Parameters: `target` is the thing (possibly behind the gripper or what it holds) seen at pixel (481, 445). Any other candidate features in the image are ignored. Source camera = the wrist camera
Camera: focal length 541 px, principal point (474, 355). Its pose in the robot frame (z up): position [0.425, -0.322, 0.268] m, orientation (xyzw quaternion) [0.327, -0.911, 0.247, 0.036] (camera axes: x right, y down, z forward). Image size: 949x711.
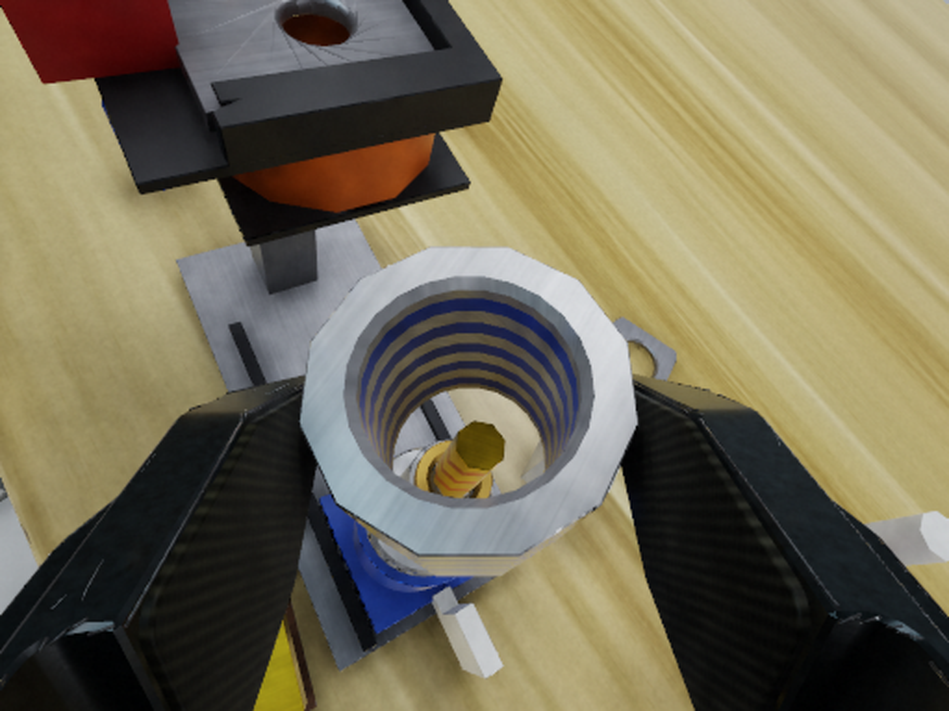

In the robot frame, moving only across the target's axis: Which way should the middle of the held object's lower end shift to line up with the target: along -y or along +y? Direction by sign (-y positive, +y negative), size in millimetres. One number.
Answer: 6.9
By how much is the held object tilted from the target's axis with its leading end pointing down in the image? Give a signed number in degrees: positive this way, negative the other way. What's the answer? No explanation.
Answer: -1
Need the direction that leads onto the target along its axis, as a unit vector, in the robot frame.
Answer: [0.00, 0.00, -1.00]
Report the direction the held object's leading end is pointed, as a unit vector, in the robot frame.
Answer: [-0.17, -0.14, -0.98]
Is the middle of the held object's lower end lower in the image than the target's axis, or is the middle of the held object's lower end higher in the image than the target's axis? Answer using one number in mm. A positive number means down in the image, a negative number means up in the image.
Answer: 5.3
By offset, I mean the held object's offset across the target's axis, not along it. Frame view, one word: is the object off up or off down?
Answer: down
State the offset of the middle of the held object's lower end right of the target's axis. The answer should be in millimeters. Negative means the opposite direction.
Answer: -4.4
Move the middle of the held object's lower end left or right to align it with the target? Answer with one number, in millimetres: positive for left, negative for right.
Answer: -4.4
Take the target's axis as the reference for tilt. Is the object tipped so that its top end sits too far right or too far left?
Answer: left
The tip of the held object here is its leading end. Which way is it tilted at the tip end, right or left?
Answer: right
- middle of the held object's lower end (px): (468, 459)
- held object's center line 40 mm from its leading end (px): (469, 391)
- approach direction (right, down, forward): [-0.23, 0.43, 0.88]
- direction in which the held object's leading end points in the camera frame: [-0.01, 0.42, 0.91]
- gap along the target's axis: 6.7 mm
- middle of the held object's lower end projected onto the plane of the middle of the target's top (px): (462, 467)
